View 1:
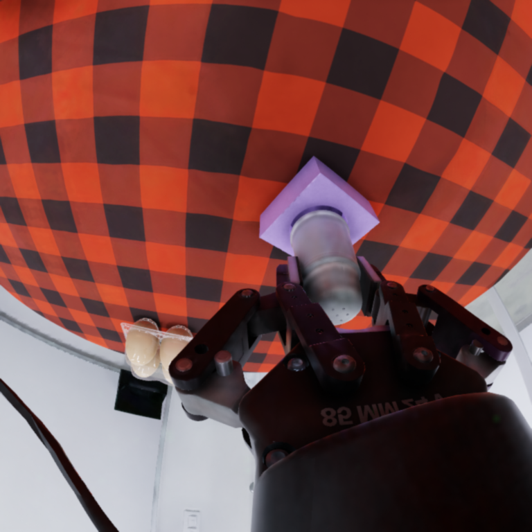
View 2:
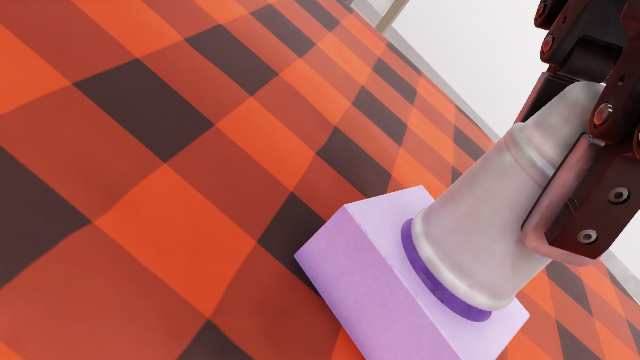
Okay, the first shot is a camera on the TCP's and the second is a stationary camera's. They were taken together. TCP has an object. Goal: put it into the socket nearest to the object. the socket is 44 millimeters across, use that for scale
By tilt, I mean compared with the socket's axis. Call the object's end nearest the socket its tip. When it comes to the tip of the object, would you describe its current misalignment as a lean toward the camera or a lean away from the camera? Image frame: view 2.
Away

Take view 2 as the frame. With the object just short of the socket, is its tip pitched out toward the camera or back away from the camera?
Back away from the camera

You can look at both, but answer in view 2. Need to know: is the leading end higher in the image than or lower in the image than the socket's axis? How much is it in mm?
0.6 mm lower

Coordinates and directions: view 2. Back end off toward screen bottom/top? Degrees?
Toward screen top, 3.9°
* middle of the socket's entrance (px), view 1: (319, 230)
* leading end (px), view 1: (319, 235)
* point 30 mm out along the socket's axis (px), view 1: (325, 259)
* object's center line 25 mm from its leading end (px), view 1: (325, 257)
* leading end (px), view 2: (459, 259)
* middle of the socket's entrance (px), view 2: (447, 267)
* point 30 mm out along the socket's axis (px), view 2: (511, 215)
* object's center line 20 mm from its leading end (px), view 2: (498, 222)
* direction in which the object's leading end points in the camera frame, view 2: [-0.51, 0.68, 0.52]
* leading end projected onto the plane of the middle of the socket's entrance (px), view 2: (448, 268)
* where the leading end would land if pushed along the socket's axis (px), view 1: (318, 231)

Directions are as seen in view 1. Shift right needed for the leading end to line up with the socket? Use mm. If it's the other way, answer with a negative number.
0.5
